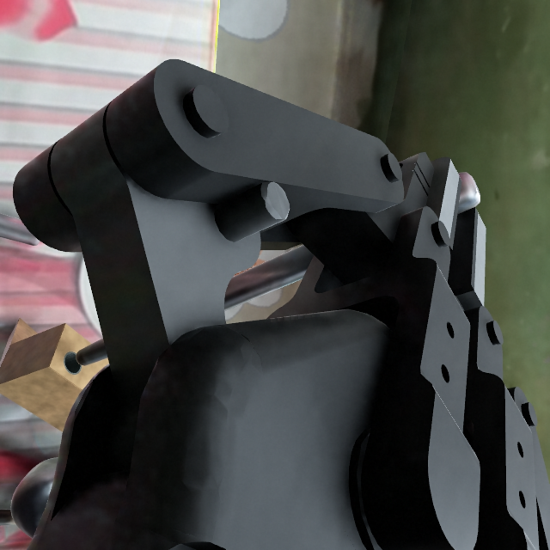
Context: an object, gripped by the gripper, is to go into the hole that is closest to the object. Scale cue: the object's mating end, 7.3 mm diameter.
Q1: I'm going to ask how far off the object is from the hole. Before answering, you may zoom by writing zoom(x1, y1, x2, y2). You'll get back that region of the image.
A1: zoom(40, 300, 140, 400)
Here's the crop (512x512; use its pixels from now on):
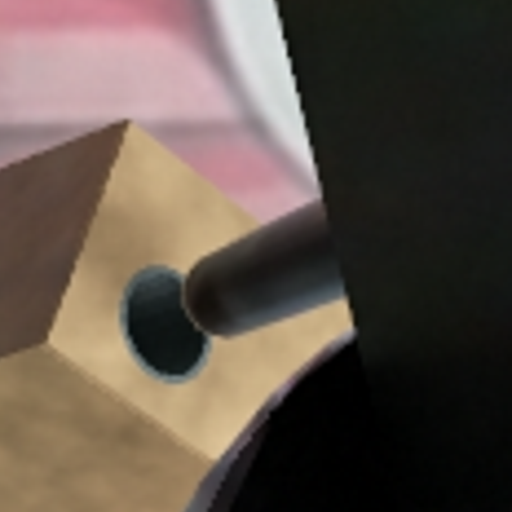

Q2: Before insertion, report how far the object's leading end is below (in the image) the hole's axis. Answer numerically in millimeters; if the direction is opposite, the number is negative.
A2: -0.6

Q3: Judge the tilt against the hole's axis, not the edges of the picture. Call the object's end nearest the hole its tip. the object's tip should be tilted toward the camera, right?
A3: yes

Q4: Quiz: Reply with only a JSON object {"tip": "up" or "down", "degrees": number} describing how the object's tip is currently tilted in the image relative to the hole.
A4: {"tip": "down", "degrees": 2.7}

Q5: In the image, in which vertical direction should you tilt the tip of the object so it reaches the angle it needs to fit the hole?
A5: Up

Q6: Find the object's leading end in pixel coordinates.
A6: [210, 301]

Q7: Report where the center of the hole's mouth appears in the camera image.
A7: [166, 324]

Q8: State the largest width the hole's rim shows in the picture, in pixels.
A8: 104

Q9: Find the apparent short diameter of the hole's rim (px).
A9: 76

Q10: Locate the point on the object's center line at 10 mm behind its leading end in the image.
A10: [298, 262]

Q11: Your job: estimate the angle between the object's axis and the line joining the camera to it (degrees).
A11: 41.2

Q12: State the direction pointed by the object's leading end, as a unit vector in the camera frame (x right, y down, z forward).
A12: [-0.81, 0.35, 0.47]

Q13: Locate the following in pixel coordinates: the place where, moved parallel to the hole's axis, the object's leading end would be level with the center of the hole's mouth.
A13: [156, 320]

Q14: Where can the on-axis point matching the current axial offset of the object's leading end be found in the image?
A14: [221, 305]
